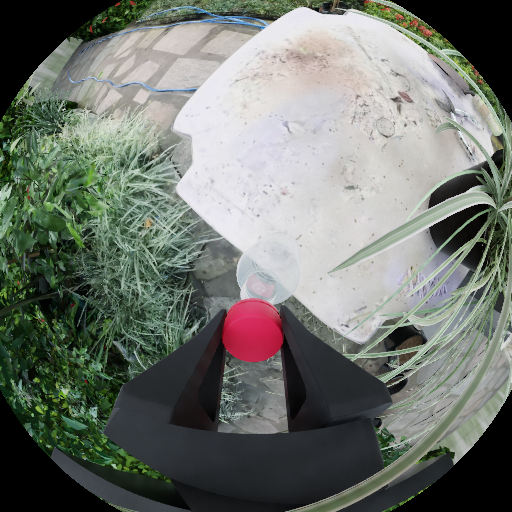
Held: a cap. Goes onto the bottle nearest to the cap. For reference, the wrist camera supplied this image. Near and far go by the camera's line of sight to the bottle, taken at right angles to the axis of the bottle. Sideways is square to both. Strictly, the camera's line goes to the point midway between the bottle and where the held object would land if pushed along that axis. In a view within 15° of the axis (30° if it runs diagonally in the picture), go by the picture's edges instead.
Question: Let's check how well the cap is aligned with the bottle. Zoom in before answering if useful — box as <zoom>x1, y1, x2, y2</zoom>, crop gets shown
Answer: <zoom>190, 240, 310, 360</zoom>
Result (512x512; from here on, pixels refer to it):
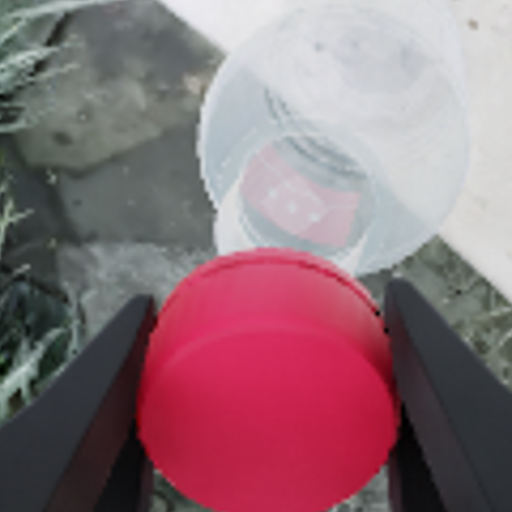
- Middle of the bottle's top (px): (287, 237)
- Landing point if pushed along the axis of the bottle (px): (307, 263)
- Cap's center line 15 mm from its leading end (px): (268, 417)
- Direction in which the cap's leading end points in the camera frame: [0.00, -0.21, 0.98]
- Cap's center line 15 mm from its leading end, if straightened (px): (244, 413)

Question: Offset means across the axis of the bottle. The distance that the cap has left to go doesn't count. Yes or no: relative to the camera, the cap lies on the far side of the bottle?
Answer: Yes

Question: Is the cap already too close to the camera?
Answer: No
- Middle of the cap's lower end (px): (270, 353)
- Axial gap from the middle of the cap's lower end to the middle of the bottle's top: 30.4 mm
